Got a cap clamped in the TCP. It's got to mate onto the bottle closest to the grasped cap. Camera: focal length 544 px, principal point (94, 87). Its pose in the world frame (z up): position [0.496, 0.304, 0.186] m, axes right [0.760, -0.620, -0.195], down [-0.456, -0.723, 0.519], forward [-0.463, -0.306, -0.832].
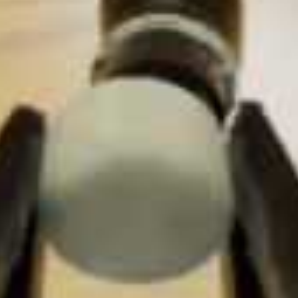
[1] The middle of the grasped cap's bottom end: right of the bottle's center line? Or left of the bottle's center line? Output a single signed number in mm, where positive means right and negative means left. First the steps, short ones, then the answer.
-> Leading end at (133, 152), bottle at (155, 121)
Gap along the axis ≈ 8.6 mm
Pushed straight on, it lands at (140, 122)
Its miss has a component of 15.4 px left
Scale that way ≈ 5.61 px/mm
Offset = 15.4 / 5.61 = 2.7 mm
Answer: -2.7
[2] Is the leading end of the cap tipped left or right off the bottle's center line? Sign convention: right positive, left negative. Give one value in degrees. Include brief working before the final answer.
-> Leading end at (133, 152)
10 mm back along its center line: (134, 194)
If it were straight, that would be at (124, 192)
The difference has a component of 9.7 px right
At about 6.63 px/mm, that's 9.7 / 6.63 = 1.5 mm
Its back end leans asin(1.5 / 10) = 9° that way, so its leading end points left
Answer: -9
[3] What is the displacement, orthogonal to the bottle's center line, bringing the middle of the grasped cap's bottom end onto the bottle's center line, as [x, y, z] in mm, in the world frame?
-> [2.6, -1.3, 0.0]
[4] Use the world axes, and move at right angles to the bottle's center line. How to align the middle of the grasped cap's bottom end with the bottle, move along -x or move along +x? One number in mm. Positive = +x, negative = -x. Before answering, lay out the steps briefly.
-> Move right ≈ 2.7 mm, along [0.70, -0.71, 0.00]
Move farther from the camera ≈ -0.9 mm, along [-0.71, -0.70, 0.00]
x: 2.7 × 0.7 + -0.9 × -0.71 = 2.5 mm
Answer: 2.5
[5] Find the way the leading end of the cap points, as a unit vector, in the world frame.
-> [-0.11, 0.10, -0.99]
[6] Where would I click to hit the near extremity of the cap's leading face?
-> (147, 77)
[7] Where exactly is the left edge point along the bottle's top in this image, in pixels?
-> (89, 108)
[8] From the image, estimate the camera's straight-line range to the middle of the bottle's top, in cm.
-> 9.8 cm
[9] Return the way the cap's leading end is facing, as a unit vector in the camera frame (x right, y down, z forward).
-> [0.05, -0.54, 0.84]
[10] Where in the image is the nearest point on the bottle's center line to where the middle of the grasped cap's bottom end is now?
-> (150, 151)
